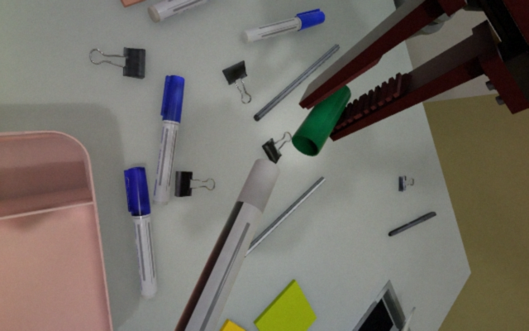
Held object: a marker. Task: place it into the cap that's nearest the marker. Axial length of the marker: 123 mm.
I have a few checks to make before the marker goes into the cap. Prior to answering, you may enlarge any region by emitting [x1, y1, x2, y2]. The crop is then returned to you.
[180, 80, 380, 280]
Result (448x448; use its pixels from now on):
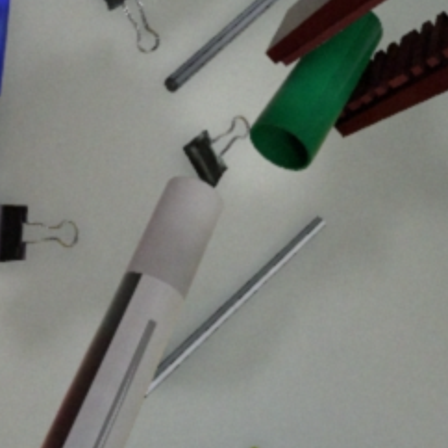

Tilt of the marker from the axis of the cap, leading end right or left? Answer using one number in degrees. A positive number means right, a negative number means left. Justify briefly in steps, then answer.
Leading end at (196, 192)
50 mm back along its center line: (97, 414)
If it were straight, that would be at (58, 393)
The difference has a component of 44.3 px right
At about 5.44 px/mm, that's 44.3 / 5.44 = 8.1 mm
Its tail end leans asin(8.1 / 50) = 9° that way, so its leading end points left
Final answer: -9

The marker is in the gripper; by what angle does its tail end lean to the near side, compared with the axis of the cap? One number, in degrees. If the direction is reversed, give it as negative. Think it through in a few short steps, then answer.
If it were straight, the marker would be seen about 65° from end-on
It's seen about 62° from end-on
Its tail end leans 65 - 62 = 3° to the near side, so its leading end points to the far side
Final answer: 3

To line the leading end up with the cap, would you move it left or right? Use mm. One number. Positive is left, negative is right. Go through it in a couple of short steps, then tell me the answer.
Leading end at (196, 192), cap at (279, 147)
Gap along the axis ≈ 21.2 mm
Pushed straight in, it lands at (243, 123)
Its miss has a component of 43.0 px left
Scale that way ≈ 4.36 px/mm
Offset = 43.0 / 4.36 = 9.9 mm
Final answer: -9.9

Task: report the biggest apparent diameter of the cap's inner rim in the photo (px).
63 px

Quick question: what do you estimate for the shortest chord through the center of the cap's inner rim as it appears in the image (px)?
34 px

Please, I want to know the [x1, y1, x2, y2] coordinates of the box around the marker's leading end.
[167, 173, 225, 210]

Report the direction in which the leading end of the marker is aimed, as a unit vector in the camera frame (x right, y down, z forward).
[0.37, -0.81, 0.47]

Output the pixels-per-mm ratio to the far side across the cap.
2.4

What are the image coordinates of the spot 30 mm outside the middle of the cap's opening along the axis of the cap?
(214, 249)

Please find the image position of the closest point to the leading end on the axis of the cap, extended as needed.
(234, 217)

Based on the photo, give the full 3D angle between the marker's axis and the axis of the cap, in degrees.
10°
